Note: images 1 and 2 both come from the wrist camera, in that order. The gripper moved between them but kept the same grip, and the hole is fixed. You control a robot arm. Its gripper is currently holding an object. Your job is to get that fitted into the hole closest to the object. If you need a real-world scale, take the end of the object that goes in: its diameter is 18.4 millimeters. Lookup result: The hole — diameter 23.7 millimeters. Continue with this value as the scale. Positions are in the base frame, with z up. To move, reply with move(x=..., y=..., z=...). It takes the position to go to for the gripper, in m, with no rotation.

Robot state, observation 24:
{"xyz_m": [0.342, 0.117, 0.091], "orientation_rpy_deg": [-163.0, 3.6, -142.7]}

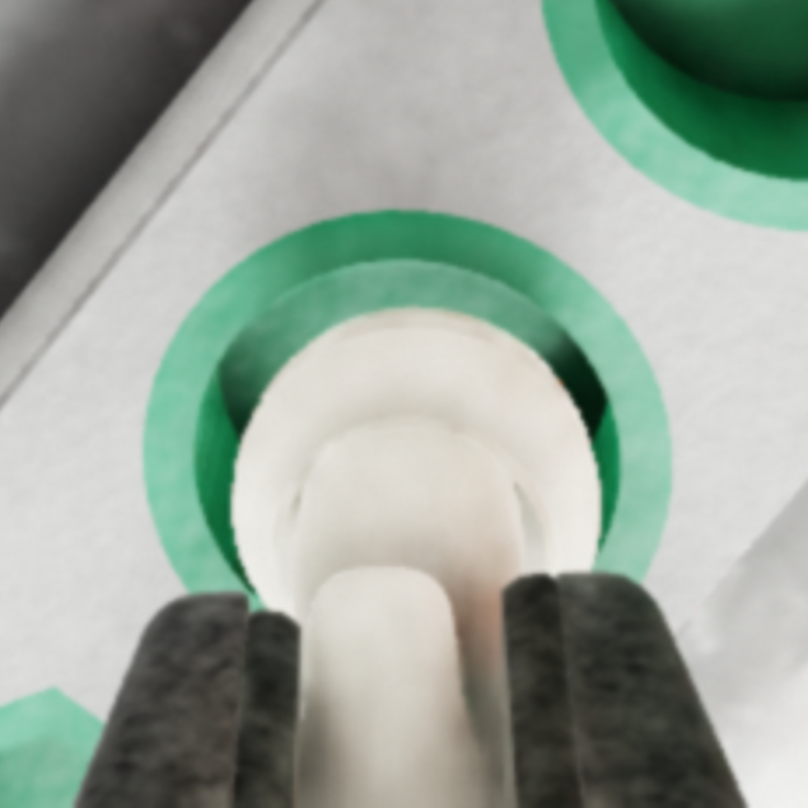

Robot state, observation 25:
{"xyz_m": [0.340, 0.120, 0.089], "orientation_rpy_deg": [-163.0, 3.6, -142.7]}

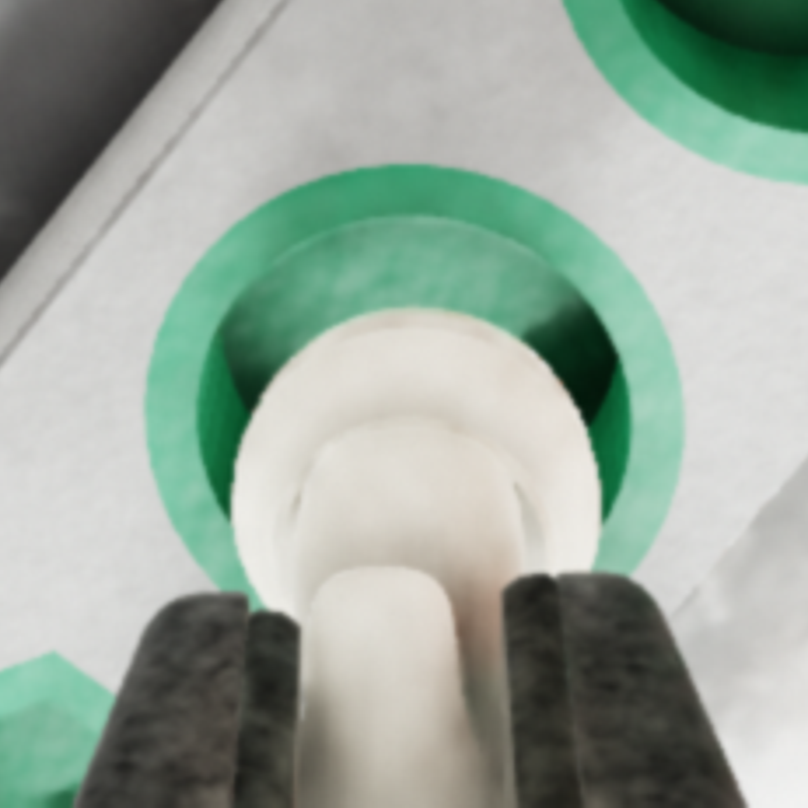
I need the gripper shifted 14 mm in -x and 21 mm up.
move(x=0.326, y=0.120, z=0.110)
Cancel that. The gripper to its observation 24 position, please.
move(x=0.342, y=0.117, z=0.091)
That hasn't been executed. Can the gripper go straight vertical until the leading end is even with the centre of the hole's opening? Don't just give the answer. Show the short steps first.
Now at [0.340, 0.120, 0.089]
Move by [0.000, 0.000, -0.006]
x: 0.340 + 0.000 = 0.340
y: 0.120 + 0.000 = 0.120
z: 0.089 - 0.006 = 0.083
Answer: move(x=0.340, y=0.120, z=0.083)
